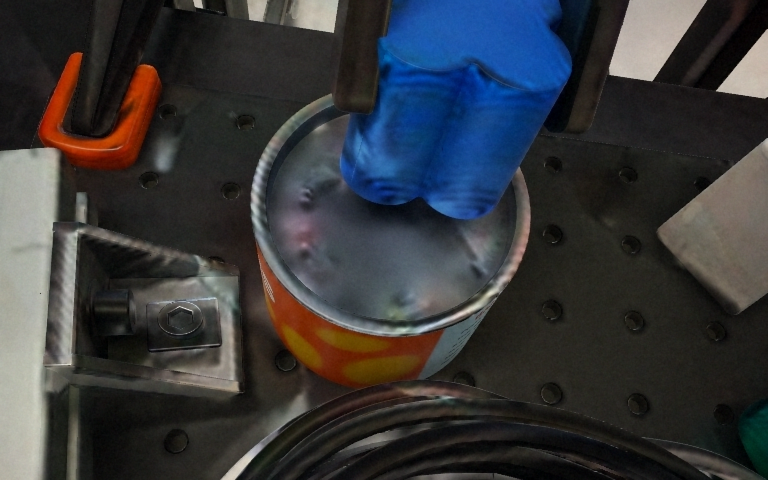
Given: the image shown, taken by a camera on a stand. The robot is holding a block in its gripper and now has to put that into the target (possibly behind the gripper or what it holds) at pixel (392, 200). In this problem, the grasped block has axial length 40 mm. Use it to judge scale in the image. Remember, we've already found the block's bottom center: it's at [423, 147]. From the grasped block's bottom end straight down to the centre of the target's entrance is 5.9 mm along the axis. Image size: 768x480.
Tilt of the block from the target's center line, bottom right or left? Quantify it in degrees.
left, 5 degrees
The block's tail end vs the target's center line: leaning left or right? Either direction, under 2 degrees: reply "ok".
right
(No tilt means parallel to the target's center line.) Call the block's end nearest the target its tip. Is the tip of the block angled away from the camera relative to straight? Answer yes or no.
no
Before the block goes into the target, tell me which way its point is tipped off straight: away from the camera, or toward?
Toward
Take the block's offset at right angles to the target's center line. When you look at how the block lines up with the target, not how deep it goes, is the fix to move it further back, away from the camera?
No
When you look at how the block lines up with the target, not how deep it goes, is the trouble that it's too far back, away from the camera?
Yes
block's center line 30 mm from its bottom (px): [460, 49]
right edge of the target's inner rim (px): [515, 227]
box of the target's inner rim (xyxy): [267, 96, 515, 318]
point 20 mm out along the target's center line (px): [401, 154]
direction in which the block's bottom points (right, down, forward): [-0.20, 0.53, 0.82]
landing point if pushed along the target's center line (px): [420, 161]
